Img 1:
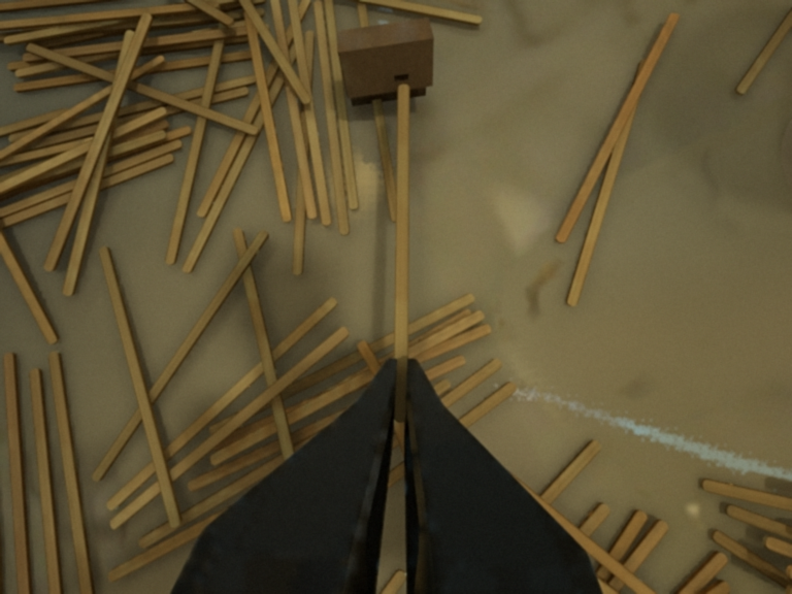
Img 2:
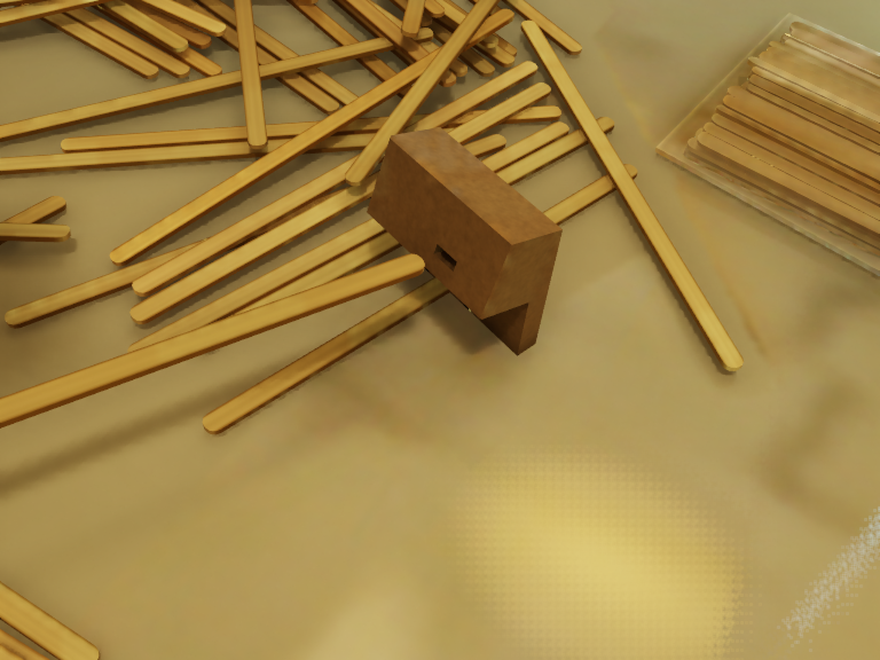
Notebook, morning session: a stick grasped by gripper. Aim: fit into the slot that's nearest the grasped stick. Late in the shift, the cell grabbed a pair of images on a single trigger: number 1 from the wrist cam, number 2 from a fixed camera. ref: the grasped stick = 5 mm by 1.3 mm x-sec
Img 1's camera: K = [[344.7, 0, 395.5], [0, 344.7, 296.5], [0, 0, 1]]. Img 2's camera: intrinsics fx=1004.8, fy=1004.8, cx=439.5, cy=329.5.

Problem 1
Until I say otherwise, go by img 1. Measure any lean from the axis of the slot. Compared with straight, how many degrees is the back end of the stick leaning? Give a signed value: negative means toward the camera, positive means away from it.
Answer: +13°

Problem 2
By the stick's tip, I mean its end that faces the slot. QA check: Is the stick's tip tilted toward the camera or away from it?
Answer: The tip is tilted 13° toward the camera.

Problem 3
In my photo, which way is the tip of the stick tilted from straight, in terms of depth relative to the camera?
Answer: Toward the camera

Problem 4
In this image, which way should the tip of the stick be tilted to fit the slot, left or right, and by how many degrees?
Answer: Left, 10 degrees

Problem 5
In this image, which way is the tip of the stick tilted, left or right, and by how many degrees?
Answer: Right, 10 degrees

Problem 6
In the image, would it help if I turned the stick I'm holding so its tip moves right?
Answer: No

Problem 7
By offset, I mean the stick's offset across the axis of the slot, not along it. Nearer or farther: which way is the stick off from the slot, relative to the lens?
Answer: Nearer

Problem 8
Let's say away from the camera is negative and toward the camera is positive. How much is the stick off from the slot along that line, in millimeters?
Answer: +1.0 mm
